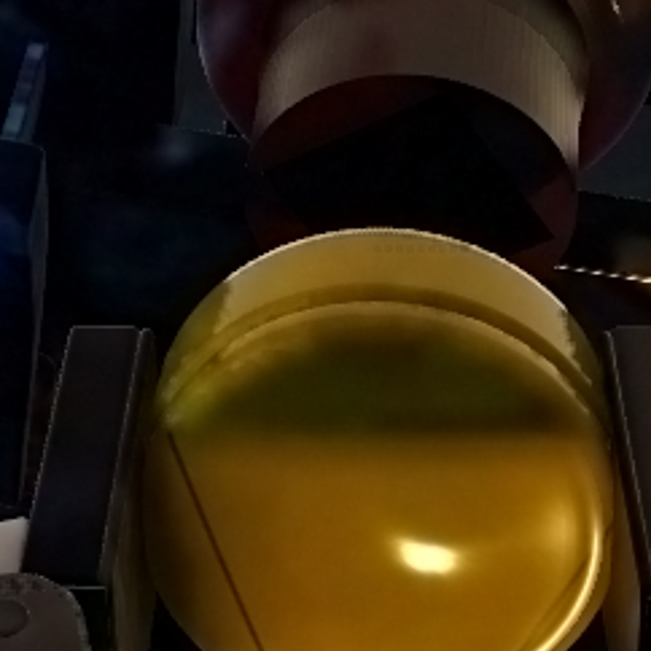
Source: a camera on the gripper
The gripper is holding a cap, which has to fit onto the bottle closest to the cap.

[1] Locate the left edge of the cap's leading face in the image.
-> (154, 410)
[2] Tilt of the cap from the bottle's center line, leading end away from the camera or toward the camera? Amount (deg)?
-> 16° away
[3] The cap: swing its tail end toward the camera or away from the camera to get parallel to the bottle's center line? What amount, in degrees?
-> 16° away
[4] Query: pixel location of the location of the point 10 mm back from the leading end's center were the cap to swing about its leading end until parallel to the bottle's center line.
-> (371, 518)
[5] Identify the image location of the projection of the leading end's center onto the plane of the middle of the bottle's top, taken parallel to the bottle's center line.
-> (404, 199)
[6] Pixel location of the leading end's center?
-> (380, 430)
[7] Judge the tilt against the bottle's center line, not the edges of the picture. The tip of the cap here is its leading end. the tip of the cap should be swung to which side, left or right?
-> right
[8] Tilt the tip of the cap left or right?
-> Right
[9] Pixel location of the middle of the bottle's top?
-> (407, 204)
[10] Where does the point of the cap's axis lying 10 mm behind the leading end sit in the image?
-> (378, 494)
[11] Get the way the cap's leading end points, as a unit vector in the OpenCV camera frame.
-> [0.10, -0.46, 0.88]
